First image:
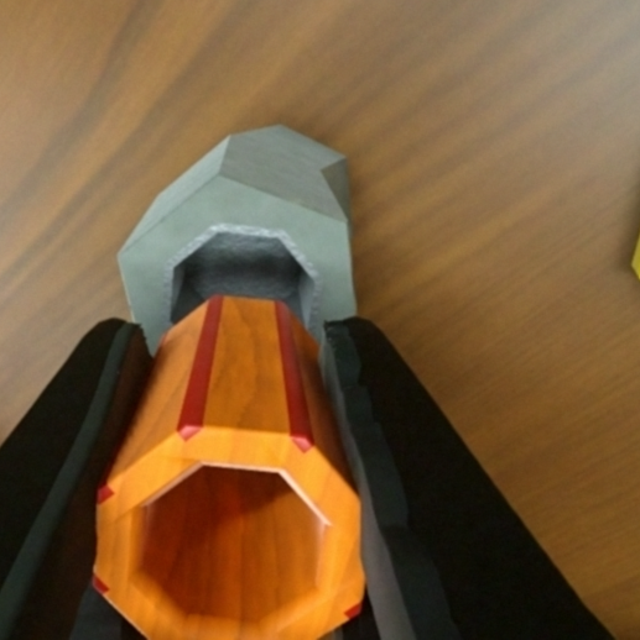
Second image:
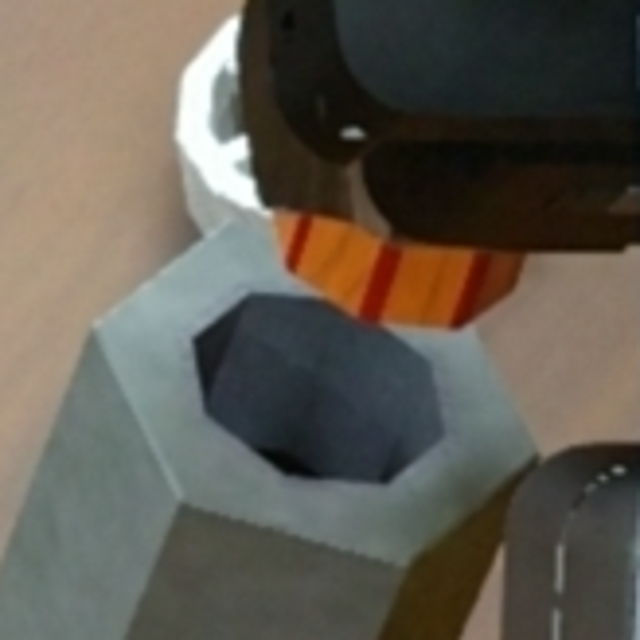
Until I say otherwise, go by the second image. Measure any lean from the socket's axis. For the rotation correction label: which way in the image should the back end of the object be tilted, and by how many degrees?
Right, 3°

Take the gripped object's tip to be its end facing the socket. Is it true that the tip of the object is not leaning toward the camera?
No

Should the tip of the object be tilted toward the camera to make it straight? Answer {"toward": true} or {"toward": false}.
{"toward": false}

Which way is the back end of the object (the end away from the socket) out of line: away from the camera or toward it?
Away from the camera

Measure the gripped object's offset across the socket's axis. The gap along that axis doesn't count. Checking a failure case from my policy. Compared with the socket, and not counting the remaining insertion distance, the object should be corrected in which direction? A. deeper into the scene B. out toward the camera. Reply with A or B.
A

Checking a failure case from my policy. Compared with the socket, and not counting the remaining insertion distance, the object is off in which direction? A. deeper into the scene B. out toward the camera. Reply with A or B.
B

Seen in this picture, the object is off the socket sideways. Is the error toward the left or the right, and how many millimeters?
Toward the right, 1.3 mm

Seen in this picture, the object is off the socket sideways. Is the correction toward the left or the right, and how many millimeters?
Toward the left, 1.3 mm
